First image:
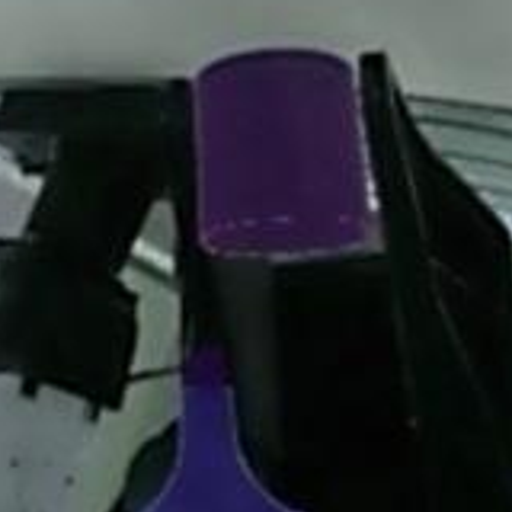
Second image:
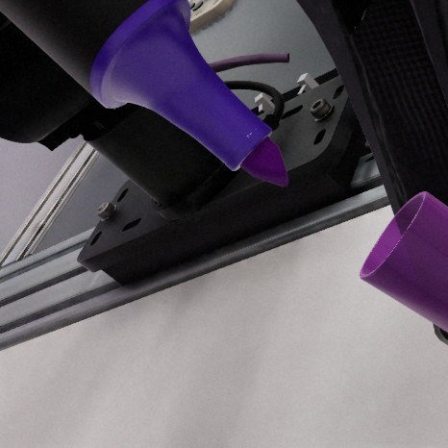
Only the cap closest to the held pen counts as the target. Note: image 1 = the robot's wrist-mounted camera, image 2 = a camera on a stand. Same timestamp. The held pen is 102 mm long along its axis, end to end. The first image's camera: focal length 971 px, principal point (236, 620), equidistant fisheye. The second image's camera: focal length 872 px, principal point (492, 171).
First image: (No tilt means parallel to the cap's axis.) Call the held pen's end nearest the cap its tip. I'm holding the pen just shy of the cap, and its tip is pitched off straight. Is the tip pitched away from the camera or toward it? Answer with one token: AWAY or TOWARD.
TOWARD
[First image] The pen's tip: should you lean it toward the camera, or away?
away
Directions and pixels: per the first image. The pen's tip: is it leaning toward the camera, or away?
toward
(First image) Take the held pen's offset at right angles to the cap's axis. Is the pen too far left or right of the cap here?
left
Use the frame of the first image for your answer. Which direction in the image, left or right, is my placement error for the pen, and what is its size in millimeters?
Left, 13.4 mm
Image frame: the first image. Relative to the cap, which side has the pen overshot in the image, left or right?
Left
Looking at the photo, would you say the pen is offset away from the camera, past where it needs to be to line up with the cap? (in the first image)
No
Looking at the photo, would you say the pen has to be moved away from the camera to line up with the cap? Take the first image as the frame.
Yes
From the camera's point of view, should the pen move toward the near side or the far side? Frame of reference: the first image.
Toward the far side.
